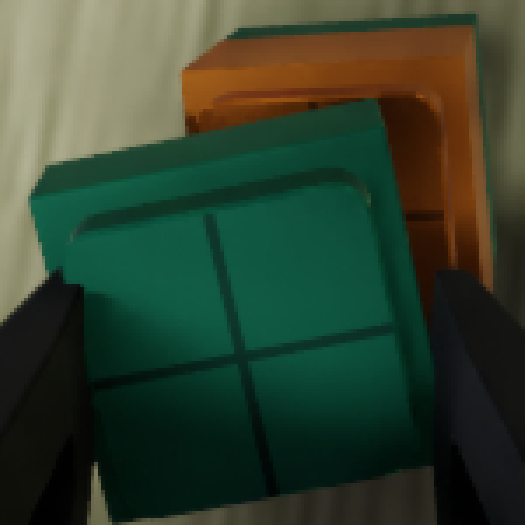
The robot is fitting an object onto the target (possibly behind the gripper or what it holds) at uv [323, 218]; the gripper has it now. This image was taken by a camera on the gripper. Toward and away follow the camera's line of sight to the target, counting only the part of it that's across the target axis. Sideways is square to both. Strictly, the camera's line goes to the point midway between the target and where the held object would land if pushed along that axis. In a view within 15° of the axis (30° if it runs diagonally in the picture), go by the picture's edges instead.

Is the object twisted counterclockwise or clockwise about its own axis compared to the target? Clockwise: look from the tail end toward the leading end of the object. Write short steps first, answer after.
Across its leading end, its midline runs from (85, 320) to (409, 256)
Matched to the target, that would run from (81, 302) to (412, 273)
So it's rolled about 6° counterclockwise
Answer: counterclockwise

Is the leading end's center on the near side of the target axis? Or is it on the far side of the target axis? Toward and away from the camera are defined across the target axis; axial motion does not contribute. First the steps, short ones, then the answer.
Leading end at (246, 288), target at (323, 218)
Gap along the axis ≈ 17.5 mm
Pushed straight on, it lands at (282, 228)
Its miss has a component of 29.9 px to the far side
Scale that way ≈ 8.74 px/mm
Offset = 29.9 / 8.74 = 3.4 mm
Answer: far side

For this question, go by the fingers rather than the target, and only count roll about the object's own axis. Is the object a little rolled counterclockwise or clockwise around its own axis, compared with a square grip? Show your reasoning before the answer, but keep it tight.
Across its leading end, its midline runs from (85, 320) to (409, 256)
Square in the fingers, that would run from (80, 286) to (413, 290)
So it's rolled about 12° counterclockwise
Answer: counterclockwise

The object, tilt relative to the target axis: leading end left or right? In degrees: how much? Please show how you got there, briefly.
Leading end at (246, 288)
10 mm back along its center line: (243, 334)
If it were straight, that would be at (220, 330)
The difference has a component of 22.2 px right
At about 11.55 px/mm, that's 22.2 / 11.55 = 1.9 mm
Its tail end leans asin(1.9 / 10) = 11° that way, so its leading end points left
Answer: 11° left

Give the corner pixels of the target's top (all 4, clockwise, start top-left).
(190, 101), (439, 89), (460, 338), (215, 338)

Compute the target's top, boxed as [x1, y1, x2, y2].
[190, 89, 460, 338]

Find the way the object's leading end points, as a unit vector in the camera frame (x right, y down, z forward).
[0.03, -0.16, 0.99]

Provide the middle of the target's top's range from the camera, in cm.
14.1 cm

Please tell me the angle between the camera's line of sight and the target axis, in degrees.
21
